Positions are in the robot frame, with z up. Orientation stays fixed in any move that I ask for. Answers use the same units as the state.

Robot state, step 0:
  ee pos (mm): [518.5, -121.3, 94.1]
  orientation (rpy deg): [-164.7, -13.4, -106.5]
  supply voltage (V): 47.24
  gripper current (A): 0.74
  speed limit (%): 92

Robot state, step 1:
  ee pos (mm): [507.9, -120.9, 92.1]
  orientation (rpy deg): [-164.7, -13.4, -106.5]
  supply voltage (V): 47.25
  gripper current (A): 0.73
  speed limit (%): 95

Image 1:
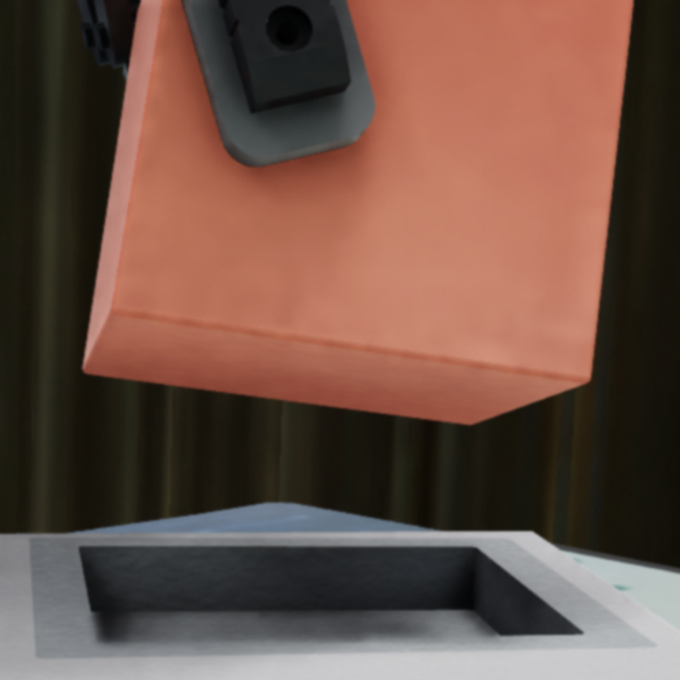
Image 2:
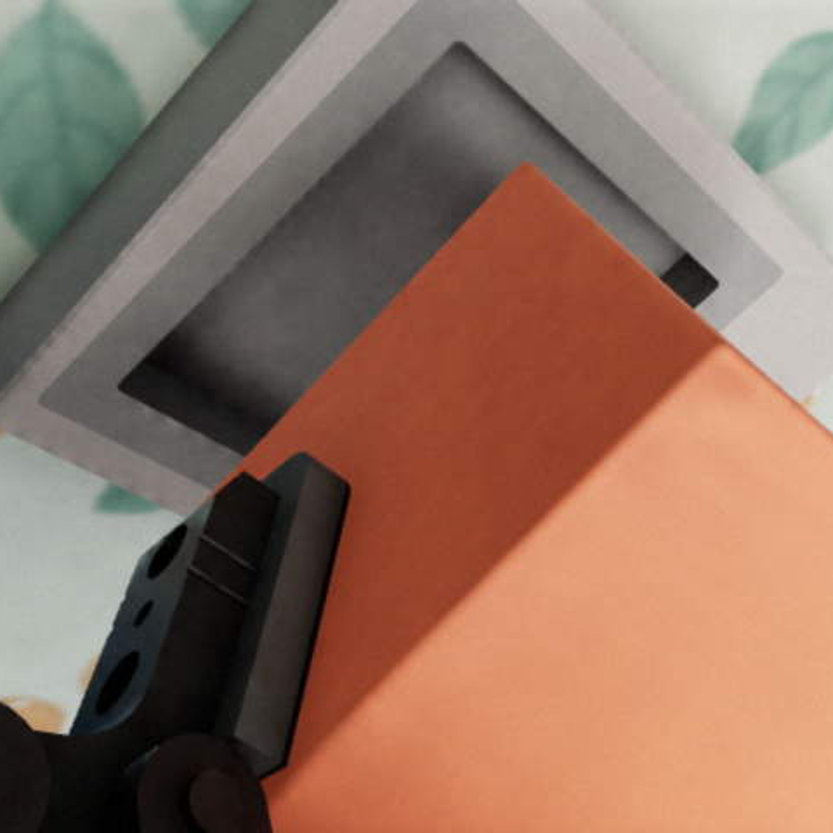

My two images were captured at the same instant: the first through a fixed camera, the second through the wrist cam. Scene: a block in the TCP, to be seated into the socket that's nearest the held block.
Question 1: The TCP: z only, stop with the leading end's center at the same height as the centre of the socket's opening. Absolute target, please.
[507.9, -120.9, 56.4]
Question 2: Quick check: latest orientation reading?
[-164.7, -13.4, -106.5]
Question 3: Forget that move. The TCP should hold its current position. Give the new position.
[507.9, -120.9, 92.1]
